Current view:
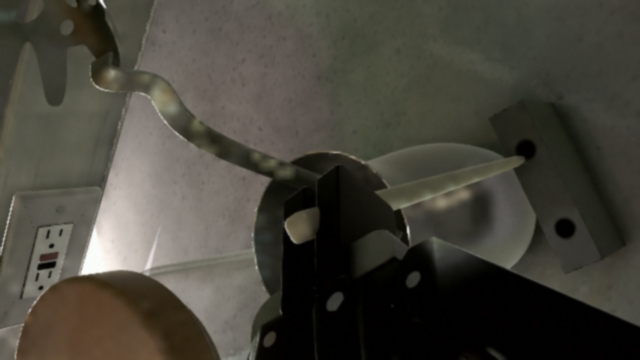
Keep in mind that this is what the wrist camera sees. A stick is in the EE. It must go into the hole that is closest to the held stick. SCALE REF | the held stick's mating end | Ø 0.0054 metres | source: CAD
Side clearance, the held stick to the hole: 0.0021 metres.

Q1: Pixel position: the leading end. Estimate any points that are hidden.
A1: [522, 159]
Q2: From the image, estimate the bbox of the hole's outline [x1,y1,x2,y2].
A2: [516, 140, 535, 159]
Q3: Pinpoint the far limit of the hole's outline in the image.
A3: [516, 150]
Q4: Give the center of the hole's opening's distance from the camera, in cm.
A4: 36.9 cm
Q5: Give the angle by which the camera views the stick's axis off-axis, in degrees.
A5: 12.4
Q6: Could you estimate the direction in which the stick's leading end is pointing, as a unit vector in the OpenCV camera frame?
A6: [0.47, -0.09, 0.88]
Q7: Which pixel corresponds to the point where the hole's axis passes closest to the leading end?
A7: [524, 149]
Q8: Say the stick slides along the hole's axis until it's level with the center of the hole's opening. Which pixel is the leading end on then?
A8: [524, 159]
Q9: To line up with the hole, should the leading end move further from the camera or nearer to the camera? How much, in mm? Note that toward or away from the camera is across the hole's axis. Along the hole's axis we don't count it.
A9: 1.0 mm nearer
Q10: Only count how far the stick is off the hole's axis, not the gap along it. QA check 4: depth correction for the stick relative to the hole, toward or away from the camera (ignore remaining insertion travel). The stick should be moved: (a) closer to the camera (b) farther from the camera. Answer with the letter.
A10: a
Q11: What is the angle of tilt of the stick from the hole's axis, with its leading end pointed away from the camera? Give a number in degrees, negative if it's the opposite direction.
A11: 6.7
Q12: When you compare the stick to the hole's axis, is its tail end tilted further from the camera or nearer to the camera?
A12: nearer
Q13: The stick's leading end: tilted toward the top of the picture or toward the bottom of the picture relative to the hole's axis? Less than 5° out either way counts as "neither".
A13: neither
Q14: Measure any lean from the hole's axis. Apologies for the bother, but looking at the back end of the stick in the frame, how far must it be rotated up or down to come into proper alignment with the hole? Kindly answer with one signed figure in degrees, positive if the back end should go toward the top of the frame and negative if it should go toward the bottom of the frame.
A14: +2.6°
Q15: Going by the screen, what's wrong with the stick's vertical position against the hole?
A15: It's low
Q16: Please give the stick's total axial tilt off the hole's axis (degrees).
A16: 7.2
